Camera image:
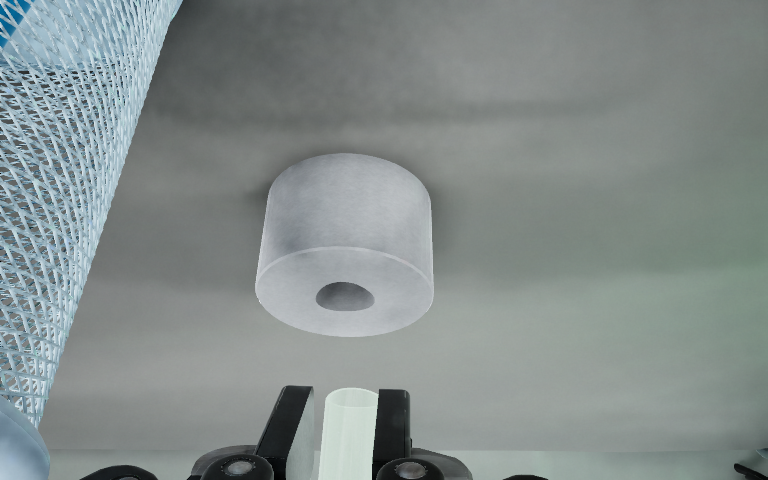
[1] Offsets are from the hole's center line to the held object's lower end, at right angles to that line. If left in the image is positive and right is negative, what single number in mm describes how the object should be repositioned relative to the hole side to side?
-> +4.0 mm
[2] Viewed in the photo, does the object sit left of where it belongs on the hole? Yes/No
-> No
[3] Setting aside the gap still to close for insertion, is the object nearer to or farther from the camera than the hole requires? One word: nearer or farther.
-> farther
